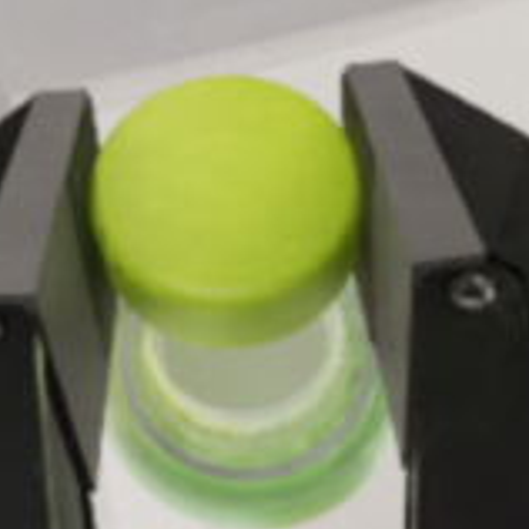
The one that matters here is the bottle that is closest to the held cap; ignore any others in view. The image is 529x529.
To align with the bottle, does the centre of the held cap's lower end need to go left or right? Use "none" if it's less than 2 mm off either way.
none
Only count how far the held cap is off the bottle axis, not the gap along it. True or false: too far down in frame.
False
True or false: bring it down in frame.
True
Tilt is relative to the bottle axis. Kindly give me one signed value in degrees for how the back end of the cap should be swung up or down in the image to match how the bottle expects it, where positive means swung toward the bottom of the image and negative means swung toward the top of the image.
+9.6°
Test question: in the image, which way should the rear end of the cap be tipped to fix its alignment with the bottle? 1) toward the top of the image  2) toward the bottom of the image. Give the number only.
2
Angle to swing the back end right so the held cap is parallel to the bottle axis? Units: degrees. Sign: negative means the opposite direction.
1.0
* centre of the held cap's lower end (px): (230, 231)
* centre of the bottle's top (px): (241, 320)
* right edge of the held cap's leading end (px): (359, 226)
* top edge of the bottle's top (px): (241, 233)
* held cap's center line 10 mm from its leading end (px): (224, 187)
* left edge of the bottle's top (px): (147, 320)
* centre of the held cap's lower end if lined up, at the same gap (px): (234, 280)
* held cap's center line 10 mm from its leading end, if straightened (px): (225, 201)
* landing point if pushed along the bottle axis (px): (238, 279)
